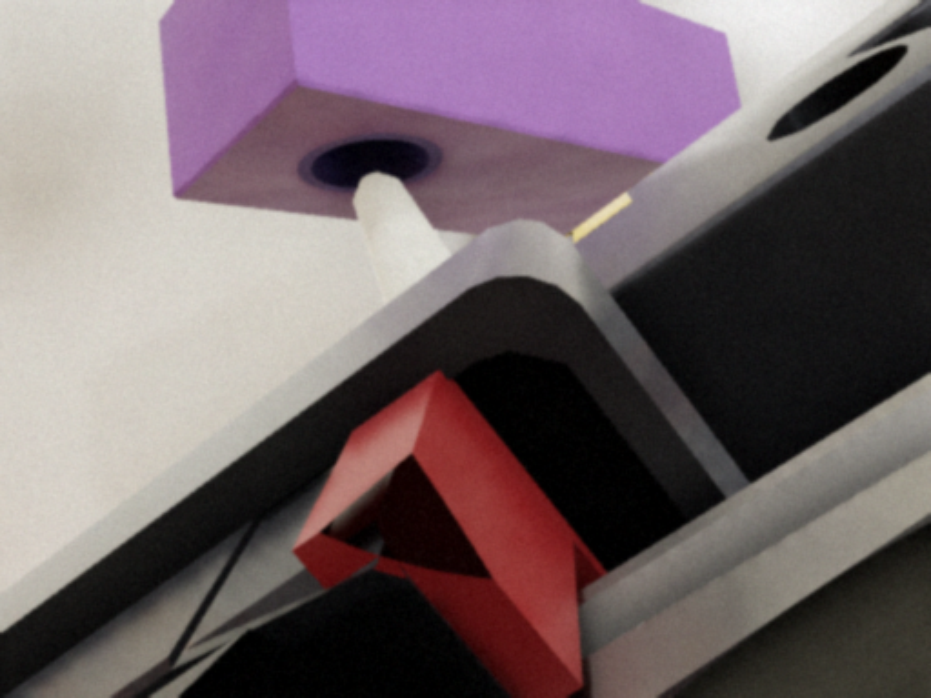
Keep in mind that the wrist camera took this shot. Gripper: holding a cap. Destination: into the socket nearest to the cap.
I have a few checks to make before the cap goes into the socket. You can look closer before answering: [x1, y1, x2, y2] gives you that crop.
[260, 30, 520, 290]
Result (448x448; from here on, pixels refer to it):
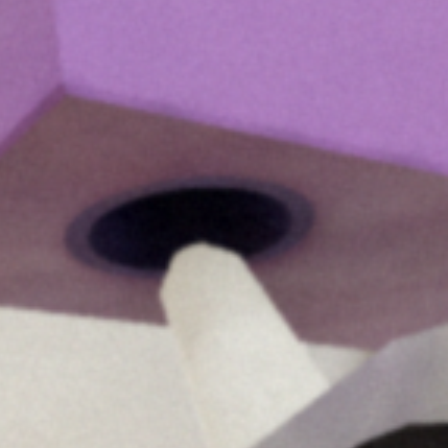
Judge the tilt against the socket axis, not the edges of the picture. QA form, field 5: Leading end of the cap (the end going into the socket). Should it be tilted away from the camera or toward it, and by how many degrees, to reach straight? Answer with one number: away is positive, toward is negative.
-4°
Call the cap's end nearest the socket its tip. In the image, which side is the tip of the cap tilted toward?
Left
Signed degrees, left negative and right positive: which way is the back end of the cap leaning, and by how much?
+18°
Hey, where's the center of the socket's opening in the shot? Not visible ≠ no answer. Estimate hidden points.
(190, 231)
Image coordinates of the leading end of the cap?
(189, 255)
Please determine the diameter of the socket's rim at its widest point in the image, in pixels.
205
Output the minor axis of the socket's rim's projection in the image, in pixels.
81
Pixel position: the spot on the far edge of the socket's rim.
(195, 269)
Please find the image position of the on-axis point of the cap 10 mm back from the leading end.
(246, 370)
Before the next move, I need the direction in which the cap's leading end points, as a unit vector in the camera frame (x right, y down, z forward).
[-0.43, -0.87, 0.23]
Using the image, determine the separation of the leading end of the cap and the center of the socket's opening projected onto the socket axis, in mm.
2
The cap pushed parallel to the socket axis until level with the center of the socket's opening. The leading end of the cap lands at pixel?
(186, 229)
